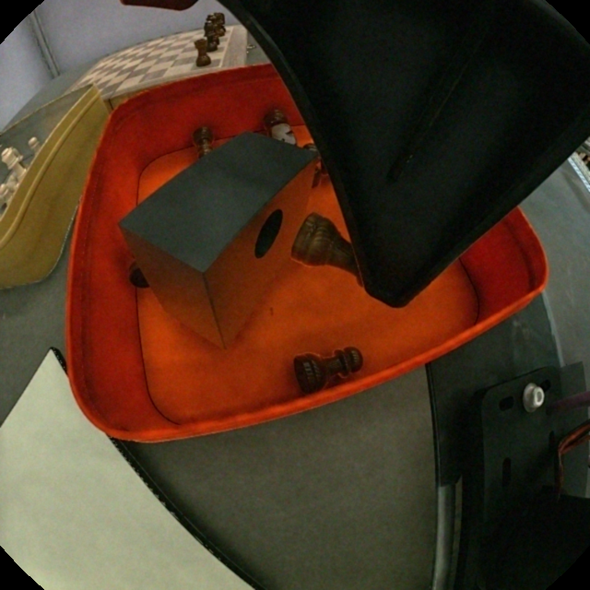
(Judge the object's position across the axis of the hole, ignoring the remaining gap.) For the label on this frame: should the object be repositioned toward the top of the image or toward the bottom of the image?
Bottom
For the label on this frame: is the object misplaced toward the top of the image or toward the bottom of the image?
Top
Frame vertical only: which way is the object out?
Toward the top
